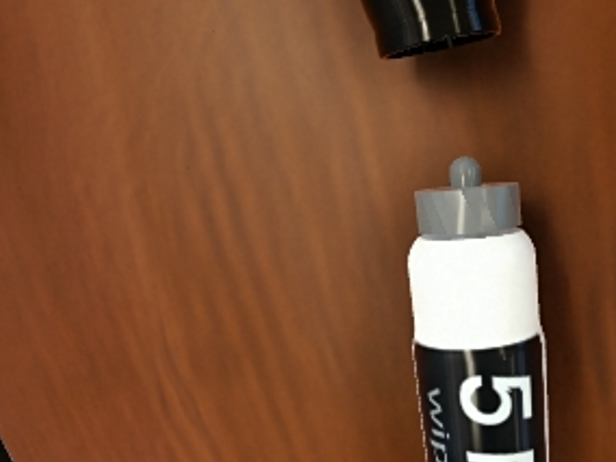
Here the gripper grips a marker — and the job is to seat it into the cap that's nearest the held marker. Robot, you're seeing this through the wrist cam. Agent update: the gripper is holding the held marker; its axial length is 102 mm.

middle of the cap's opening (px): (440, 45)
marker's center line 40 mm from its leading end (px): (487, 446)
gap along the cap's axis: 14.7 mm
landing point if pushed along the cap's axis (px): (437, 45)
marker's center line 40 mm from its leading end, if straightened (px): (524, 429)
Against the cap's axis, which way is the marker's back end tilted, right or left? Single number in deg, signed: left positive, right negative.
8
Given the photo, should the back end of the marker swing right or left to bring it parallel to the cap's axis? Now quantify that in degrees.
right, 8°
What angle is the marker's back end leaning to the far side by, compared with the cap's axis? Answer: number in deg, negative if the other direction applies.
-5
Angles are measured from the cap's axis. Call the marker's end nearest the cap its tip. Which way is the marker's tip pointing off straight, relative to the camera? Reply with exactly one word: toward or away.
away
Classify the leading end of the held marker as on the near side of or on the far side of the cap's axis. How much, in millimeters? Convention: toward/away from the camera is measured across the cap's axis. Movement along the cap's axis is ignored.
Can't tell exactly from this view: probably between 11.0 mm to the near side and 3.0 mm to the far side. I'd look again from closer, or from another side.
